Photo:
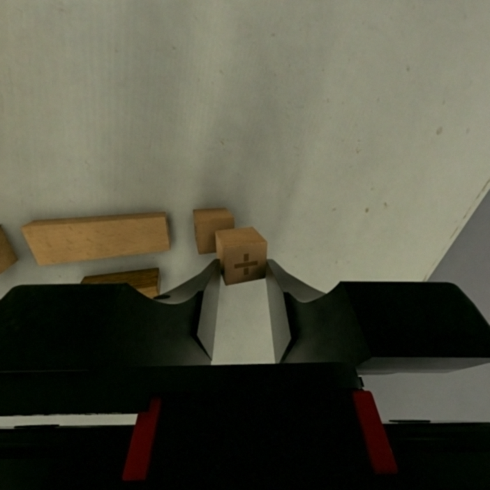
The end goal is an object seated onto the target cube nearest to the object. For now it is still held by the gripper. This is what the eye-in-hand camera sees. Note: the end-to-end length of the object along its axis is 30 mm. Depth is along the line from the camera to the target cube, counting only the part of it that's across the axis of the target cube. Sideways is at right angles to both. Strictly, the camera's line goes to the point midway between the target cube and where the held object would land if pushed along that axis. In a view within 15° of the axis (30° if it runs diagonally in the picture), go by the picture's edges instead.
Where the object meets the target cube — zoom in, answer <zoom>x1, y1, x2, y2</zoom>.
<zoom>170, 160, 300, 290</zoom>
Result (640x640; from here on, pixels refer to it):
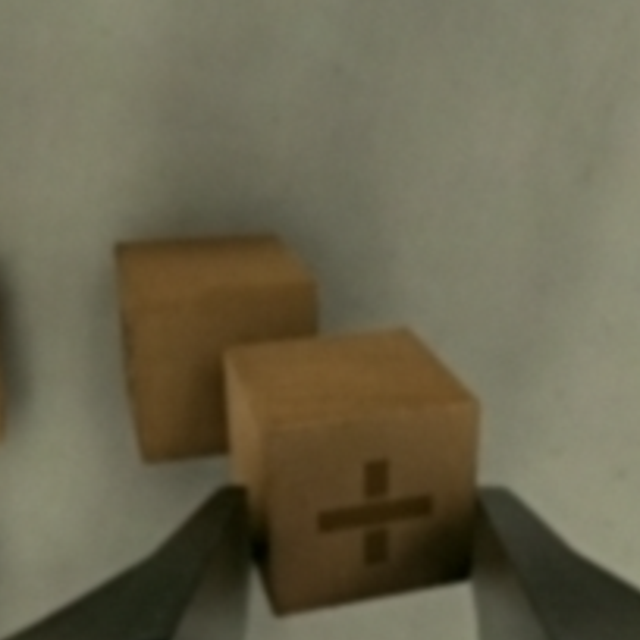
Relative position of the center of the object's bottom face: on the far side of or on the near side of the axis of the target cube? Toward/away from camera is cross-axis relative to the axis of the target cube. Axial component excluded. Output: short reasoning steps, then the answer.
Leading end at (320, 420), target cube at (230, 375)
Gap along the axis ≈ 8.7 mm
Pushed straight on, it lands at (307, 398)
Its miss has a component of 56.8 px to the far side
Scale that way ≈ 5.38 px/mm
Offset = 56.8 / 5.38 = 10.6 mm
Answer: Far side
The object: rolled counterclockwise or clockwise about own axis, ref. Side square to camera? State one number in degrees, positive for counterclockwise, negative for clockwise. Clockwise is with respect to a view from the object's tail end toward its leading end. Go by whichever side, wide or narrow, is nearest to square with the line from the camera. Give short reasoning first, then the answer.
Across its leading end, its midline runs from (228, 433) to (407, 408)
Square to the camera, that would run from (240, 468) to (399, 373)
So it's rolled about 26° clockwise
Answer: -26
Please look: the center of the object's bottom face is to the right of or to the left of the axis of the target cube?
Right
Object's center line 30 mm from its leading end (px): (376, 513)
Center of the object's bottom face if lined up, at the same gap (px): (240, 397)
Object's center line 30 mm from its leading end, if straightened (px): (378, 514)
